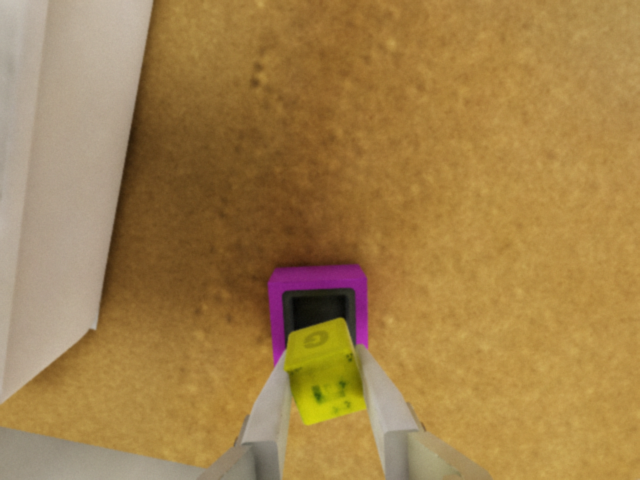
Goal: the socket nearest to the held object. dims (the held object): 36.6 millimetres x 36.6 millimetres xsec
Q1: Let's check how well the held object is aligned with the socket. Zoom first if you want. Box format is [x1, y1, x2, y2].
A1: [250, 250, 400, 400]
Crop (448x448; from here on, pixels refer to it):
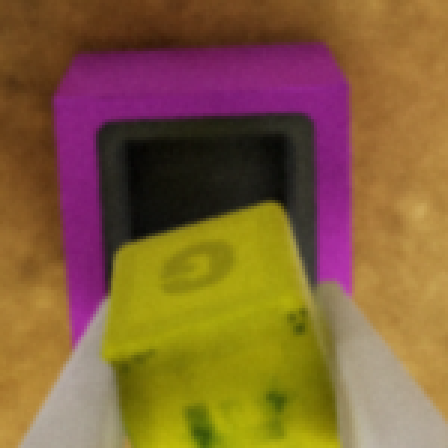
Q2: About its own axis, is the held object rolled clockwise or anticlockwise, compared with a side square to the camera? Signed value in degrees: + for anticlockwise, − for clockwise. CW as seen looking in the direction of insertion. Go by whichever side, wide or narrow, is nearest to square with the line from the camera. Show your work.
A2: Across its leading end, its midline runs from (141, 316) to (302, 269)
Square to the camera, that would run from (137, 299) to (305, 287)
So it's rolled about 14° anticlockwise
=> +14
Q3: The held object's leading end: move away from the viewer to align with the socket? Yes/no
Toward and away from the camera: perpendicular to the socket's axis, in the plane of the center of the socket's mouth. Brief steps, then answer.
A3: Leading end at (221, 293), socket at (208, 219)
Gap along the axis ≈ 19.4 mm
Pushed straight in, it lands at (218, 247)
Its miss has a component of 28.0 px away from the viewer
Scale that way ≈ 3.93 px/mm
Offset = 28.0 / 3.93 = 7.1 mm
=> No
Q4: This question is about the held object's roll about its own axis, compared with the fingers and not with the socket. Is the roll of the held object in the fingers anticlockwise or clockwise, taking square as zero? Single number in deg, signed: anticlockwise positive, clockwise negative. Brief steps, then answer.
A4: Across its leading end, its midline runs from (141, 316) to (302, 269)
Square in the fingers, that would run from (137, 299) to (305, 286)
So it's rolled about 14° anticlockwise
=> +14
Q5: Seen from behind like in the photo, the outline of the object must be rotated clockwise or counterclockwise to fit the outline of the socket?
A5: clockwise
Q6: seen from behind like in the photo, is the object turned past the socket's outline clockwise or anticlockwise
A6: anticlockwise
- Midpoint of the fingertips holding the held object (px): (223, 328)
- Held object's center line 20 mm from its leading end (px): (225, 355)
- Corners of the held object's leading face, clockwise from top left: (115, 244), (278, 195), (324, 340), (167, 386)
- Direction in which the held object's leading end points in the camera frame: [-0.03, -0.20, 0.98]
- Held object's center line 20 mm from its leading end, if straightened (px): (225, 352)
